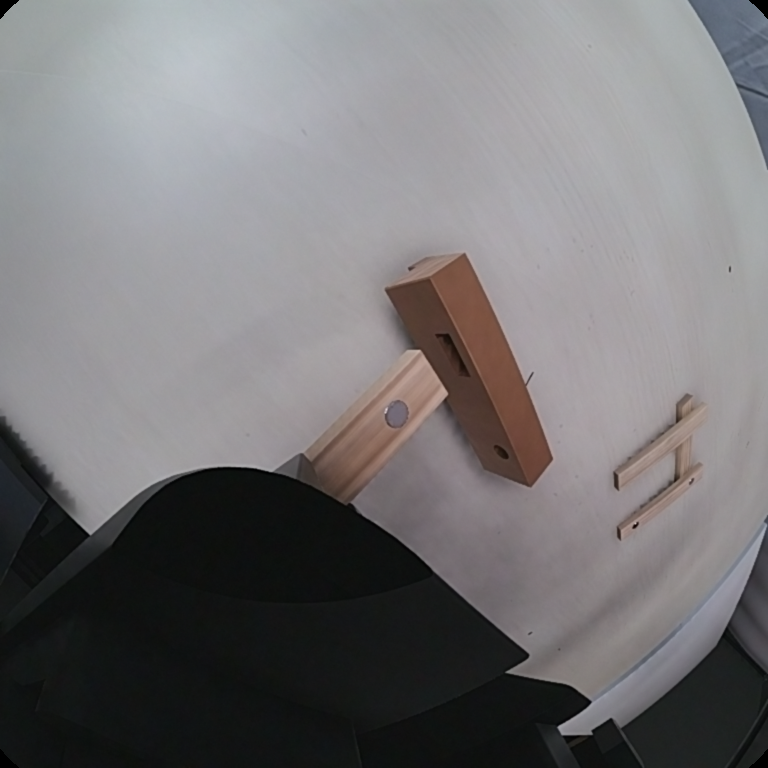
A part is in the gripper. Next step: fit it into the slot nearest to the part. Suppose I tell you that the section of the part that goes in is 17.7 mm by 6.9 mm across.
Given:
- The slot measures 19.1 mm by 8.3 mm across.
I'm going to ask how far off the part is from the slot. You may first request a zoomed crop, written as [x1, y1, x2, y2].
[260, 200, 540, 480]
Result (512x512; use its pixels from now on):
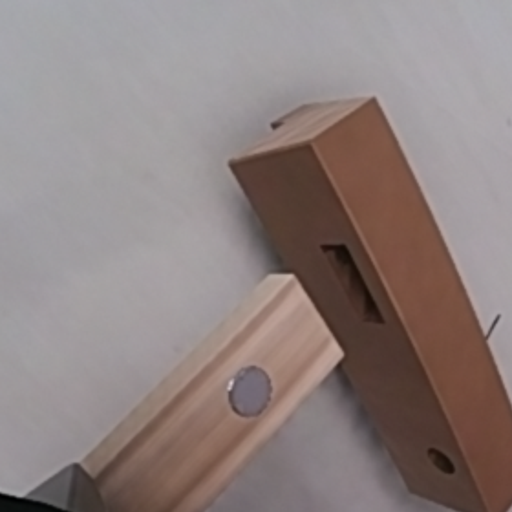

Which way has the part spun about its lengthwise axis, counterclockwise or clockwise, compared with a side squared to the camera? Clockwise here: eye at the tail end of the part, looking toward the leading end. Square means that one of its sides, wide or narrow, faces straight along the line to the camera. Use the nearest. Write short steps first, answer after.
Across its leading end, its midline runs from (281, 273) to (332, 353)
Square to the camera, that would run from (269, 278) to (346, 350)
So it's rolled about 29° clockwise
So: Clockwise

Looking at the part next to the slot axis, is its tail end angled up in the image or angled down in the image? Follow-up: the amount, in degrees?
Down, 5°

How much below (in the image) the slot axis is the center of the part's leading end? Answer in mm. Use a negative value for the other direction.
-1.3

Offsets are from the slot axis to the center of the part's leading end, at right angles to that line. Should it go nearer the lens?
No

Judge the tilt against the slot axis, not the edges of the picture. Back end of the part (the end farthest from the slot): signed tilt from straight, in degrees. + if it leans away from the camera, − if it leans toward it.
-2°

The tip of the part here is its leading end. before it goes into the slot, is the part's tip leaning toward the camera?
no
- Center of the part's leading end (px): (307, 314)
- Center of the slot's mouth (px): (353, 284)
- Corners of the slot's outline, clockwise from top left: (319, 244), (345, 244), (386, 324), (360, 321)
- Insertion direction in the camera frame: [0.73, -0.60, 0.33]
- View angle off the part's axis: 63°
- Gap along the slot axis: 19.3 mm
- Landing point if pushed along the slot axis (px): (380, 251)
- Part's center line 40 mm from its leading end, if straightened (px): (123, 472)
